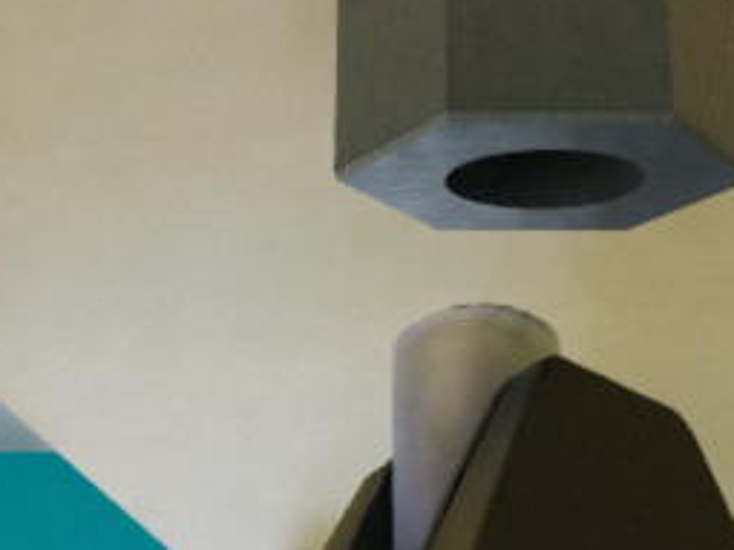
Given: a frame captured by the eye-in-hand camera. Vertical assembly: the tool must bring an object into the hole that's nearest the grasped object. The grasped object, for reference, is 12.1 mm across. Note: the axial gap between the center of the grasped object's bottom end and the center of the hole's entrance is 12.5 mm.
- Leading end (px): (475, 343)
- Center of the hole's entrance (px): (545, 180)
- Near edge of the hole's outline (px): (546, 149)
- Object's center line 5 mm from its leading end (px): (478, 407)
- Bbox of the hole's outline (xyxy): [444, 149, 646, 209]
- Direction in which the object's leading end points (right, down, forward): [-0.04, -0.70, 0.71]
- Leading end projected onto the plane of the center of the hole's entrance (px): (473, 173)

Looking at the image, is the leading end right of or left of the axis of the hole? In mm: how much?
Left, 5.4 mm

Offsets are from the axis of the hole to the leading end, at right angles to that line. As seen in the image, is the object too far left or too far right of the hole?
Too far left

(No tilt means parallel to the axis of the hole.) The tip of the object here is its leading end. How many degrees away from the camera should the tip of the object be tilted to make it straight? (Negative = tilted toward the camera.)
-17°

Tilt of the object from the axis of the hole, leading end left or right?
Left

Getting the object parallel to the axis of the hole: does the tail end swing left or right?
Left
